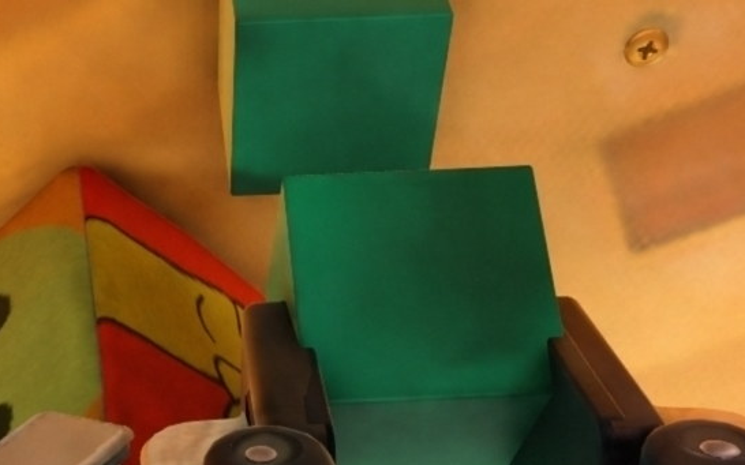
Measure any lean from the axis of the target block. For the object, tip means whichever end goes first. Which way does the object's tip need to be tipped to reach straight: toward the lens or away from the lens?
Away from the lens, by 20°.
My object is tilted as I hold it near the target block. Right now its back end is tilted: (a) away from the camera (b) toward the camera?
a
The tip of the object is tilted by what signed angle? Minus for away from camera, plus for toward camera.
+20°
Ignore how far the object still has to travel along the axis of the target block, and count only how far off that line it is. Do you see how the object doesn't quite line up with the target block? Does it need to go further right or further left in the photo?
It needs to go further left.
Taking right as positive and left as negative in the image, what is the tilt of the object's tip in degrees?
5°
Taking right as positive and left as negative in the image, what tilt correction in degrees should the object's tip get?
-5°
